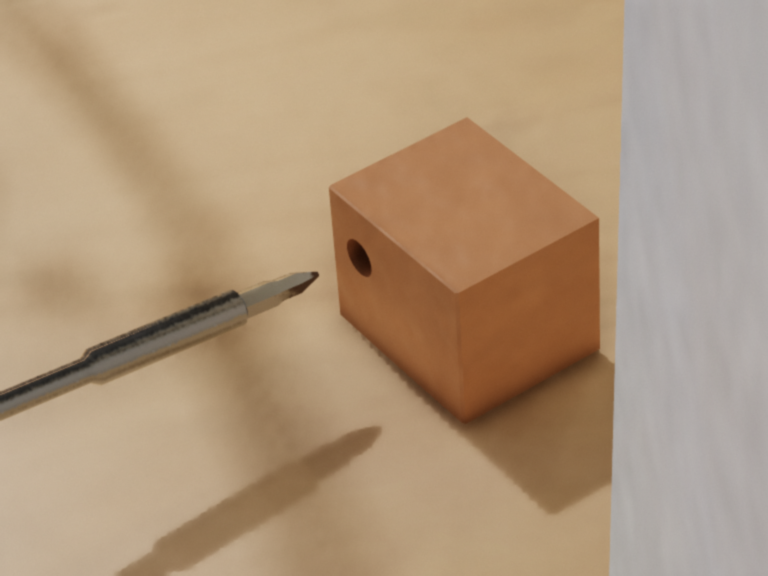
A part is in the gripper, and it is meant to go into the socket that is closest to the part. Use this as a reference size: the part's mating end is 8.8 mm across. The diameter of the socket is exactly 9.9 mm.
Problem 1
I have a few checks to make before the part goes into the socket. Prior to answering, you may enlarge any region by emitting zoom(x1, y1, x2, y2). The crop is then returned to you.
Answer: zoom(190, 130, 450, 390)
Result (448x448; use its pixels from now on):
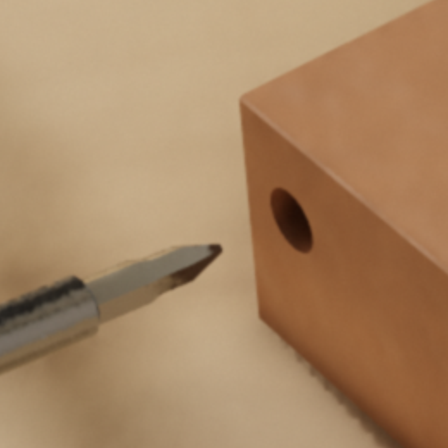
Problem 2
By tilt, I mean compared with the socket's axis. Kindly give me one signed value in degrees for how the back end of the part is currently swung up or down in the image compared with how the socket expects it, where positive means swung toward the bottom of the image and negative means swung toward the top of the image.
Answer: -4°
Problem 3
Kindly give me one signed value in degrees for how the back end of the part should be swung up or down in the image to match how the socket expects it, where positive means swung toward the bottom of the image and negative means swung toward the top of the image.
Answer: +4°
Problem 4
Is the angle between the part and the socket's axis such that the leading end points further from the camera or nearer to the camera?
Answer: Further
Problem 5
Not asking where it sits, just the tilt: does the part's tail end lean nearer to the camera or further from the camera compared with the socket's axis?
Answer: Nearer
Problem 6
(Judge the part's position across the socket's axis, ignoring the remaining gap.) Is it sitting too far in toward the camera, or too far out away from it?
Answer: Too far in toward the camera
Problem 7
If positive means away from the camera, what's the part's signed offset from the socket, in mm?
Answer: -4.8 mm
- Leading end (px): [219, 248]
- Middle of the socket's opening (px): [291, 220]
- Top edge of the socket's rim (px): [274, 188]
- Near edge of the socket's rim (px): [304, 213]
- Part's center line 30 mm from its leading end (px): [31, 326]
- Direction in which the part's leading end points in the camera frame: [0.81, -0.35, 0.47]
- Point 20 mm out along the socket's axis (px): [171, 282]
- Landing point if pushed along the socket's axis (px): [300, 206]
